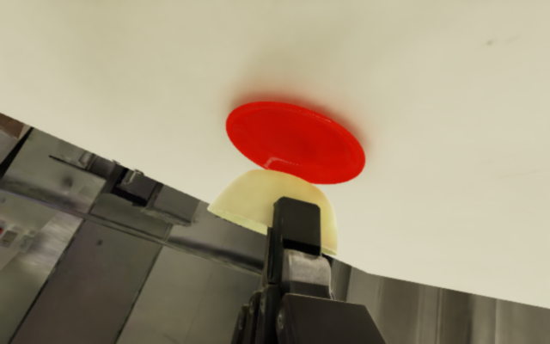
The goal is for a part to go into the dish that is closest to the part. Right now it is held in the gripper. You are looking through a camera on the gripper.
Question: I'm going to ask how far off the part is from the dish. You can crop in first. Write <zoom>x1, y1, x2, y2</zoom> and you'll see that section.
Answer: <zoom>200, 50, 460, 310</zoom>
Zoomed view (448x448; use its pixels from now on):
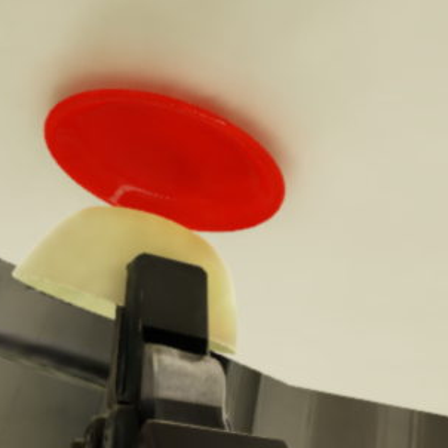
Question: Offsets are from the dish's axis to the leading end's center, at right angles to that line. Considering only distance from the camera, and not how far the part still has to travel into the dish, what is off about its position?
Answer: It is too close to the camera
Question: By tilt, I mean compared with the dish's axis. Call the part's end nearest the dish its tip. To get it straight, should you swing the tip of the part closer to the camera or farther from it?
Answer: farther
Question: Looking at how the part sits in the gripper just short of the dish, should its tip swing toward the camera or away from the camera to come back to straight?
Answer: Its tip should swing 5° away from the camera.
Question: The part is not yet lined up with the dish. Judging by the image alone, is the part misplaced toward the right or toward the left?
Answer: Toward the right
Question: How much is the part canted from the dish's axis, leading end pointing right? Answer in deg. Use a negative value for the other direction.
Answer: 1
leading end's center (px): (153, 225)
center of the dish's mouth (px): (156, 174)
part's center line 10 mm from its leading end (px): (144, 250)
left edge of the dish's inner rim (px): (53, 140)
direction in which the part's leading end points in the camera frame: [0.32, -0.90, 0.28]
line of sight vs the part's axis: 74°
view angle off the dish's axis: 63°
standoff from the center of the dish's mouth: 22.8 mm
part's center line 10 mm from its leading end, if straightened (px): (145, 250)
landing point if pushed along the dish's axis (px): (169, 173)
